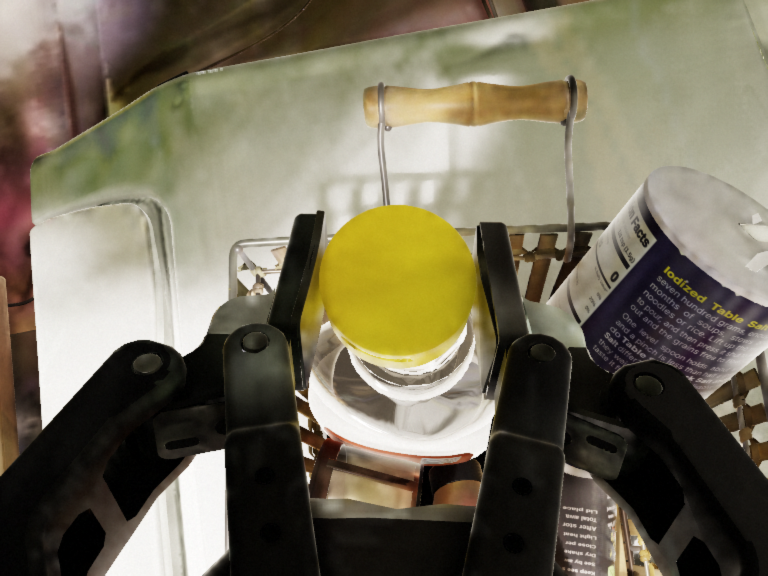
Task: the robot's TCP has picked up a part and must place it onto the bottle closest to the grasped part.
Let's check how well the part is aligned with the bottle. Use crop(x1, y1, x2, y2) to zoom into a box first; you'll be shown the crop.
crop(270, 140, 550, 420)
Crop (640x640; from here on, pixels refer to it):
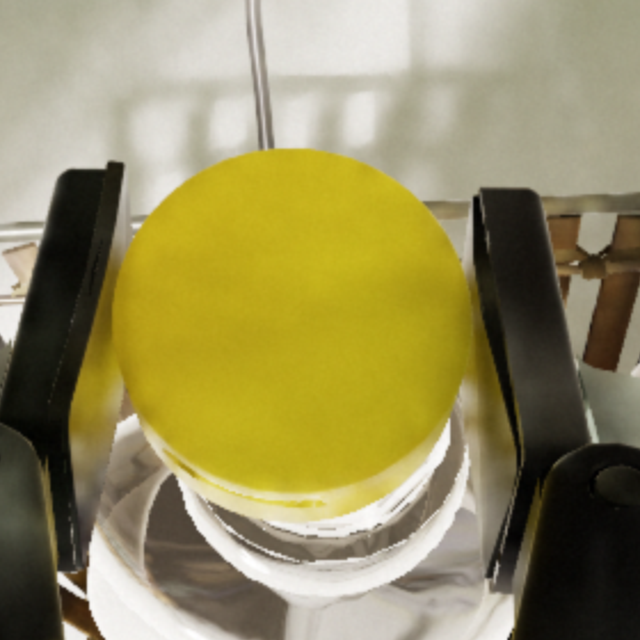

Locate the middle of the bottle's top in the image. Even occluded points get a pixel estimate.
[327, 387]

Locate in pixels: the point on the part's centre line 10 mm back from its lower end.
[292, 331]

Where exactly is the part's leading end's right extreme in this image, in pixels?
[459, 357]

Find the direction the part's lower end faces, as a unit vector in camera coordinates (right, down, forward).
[0.02, 0.28, 0.96]

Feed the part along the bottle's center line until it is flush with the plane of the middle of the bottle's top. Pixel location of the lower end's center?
[291, 386]

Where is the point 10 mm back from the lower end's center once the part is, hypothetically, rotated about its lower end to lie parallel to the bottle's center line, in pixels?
[293, 331]

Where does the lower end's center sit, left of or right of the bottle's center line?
left

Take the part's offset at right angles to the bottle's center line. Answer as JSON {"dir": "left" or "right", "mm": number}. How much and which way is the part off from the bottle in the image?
{"dir": "left", "mm": 4.0}

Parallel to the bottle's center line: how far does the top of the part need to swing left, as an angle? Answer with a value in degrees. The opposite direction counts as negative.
-1

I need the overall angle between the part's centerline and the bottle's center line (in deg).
1
